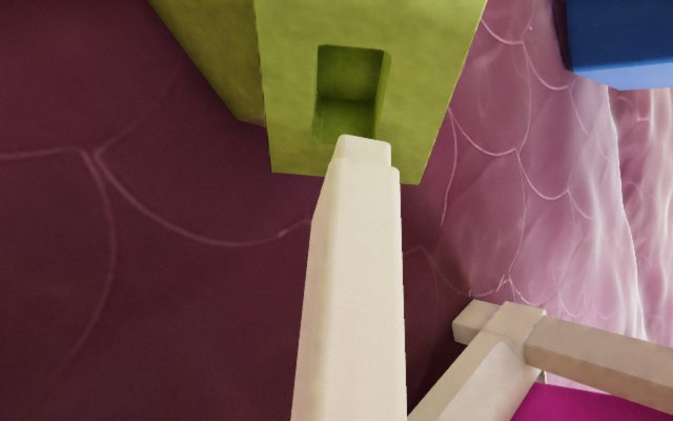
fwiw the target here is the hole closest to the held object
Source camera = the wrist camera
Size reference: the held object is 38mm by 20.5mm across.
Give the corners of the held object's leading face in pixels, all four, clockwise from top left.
(339, 133), (392, 143), (363, 205), (319, 197)

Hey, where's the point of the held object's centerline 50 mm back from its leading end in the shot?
(346, 319)

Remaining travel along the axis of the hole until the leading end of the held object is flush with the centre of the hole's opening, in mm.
12.3 mm

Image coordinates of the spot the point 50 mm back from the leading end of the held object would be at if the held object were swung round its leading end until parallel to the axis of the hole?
(345, 321)

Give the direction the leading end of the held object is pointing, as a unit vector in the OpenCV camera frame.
[0.06, -0.83, 0.56]

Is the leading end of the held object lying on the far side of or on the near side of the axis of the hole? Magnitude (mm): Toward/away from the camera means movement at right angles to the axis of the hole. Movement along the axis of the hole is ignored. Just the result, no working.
far side, 19.2 mm

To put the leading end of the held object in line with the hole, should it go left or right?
left

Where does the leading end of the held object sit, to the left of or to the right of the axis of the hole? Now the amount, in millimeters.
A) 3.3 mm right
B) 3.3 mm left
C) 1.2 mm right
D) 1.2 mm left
A

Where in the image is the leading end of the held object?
(353, 172)

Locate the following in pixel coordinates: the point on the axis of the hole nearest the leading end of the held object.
(344, 131)

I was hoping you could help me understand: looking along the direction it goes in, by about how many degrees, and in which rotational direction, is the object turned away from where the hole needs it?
8° clockwise

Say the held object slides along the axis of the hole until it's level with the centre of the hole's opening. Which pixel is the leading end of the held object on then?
(354, 144)

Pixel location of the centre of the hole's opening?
(347, 102)

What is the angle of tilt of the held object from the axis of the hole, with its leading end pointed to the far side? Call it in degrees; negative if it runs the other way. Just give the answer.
+1

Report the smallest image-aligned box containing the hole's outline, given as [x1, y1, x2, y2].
[310, 43, 393, 148]

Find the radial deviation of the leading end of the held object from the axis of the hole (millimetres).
19.5 mm
